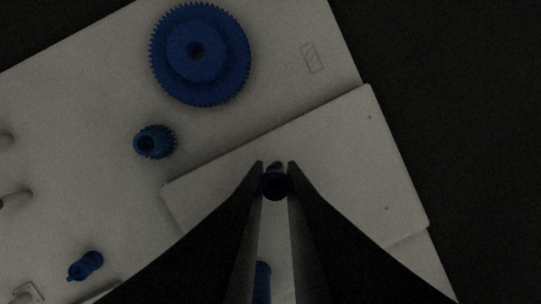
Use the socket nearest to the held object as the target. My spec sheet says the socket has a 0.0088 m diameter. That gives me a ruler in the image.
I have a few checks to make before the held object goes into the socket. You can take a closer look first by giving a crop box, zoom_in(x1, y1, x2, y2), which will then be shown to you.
zoom_in(230, 120, 330, 220)
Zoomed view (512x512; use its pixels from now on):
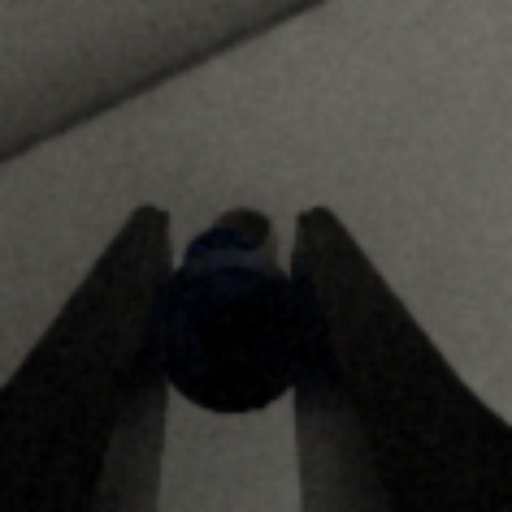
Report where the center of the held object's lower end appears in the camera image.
(221, 263)
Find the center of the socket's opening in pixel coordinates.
(242, 243)
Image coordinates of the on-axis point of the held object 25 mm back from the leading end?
(229, 326)
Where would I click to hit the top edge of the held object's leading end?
(221, 225)
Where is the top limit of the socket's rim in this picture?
(242, 208)
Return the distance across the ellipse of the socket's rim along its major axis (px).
72 px
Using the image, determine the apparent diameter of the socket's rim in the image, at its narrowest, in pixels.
69 px
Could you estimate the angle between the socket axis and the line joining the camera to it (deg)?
11°
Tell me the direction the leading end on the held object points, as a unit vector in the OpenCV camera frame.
[-0.02, -0.13, 0.99]
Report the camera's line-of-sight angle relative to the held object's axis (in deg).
13°
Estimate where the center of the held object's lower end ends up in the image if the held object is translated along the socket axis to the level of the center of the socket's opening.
(214, 225)
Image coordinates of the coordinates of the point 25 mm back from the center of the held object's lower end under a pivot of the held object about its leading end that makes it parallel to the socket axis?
(231, 323)
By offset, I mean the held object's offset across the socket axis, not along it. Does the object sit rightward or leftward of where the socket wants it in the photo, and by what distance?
Leftward, 3.5 mm
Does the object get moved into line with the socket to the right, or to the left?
right
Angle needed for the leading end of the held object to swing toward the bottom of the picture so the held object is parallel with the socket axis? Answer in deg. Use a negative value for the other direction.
0
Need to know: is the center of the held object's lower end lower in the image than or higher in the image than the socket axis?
Higher
